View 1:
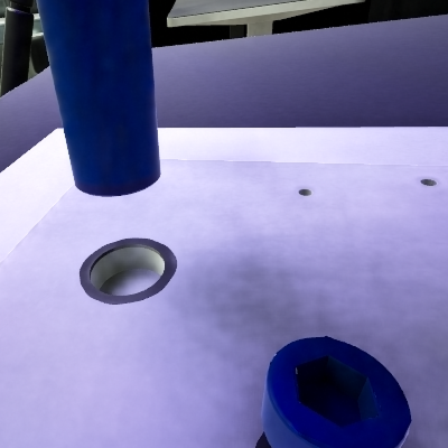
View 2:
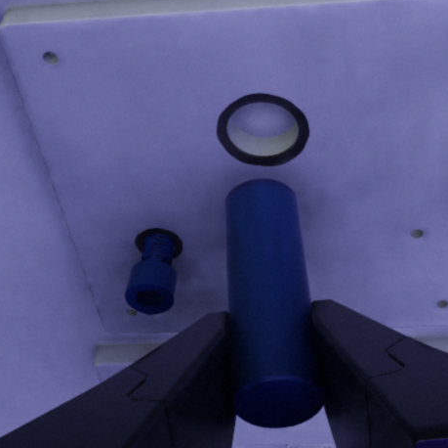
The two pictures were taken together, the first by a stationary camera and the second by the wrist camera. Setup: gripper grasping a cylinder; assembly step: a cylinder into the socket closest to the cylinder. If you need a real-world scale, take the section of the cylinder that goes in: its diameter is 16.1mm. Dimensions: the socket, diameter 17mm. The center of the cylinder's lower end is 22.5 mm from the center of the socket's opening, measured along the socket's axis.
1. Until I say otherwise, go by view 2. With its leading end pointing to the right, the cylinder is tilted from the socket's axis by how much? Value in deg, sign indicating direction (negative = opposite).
-6

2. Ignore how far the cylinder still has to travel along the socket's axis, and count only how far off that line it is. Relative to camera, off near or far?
Far

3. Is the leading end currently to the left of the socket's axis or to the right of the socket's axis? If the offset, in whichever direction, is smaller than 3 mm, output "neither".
neither

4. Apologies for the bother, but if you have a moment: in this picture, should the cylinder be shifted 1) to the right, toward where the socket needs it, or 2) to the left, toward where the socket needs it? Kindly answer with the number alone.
2
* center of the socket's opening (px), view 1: [126, 267]
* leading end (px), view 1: [118, 179]
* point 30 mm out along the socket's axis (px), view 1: [98, 141]
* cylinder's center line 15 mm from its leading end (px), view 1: [106, 94]
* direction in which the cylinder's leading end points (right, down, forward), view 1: [0.09, 0.84, 0.54]
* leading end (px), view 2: [260, 204]
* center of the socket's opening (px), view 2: [262, 131]
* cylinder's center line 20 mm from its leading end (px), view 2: [266, 274]
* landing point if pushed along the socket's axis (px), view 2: [264, 138]
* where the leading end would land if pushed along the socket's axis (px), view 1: [136, 268]
